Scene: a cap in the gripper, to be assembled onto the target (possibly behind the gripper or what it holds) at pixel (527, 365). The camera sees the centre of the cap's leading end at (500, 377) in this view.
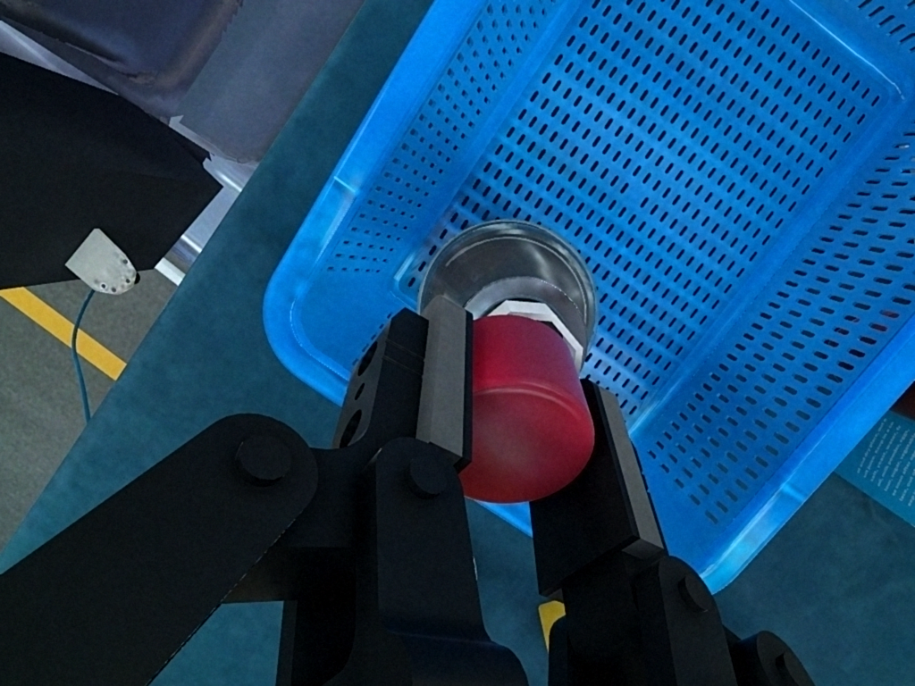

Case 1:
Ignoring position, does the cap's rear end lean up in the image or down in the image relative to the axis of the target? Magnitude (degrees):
down, 22.4°

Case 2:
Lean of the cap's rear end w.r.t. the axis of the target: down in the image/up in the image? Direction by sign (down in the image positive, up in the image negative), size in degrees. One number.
22.4

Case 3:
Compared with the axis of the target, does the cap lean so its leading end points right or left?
left
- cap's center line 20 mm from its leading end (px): (509, 448)
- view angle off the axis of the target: 15.1°
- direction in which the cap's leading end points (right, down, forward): [-0.01, -0.56, 0.83]
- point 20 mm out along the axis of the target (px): (537, 392)
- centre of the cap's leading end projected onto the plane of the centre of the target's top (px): (499, 368)
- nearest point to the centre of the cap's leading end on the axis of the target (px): (530, 373)
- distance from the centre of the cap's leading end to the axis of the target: 6.0 mm
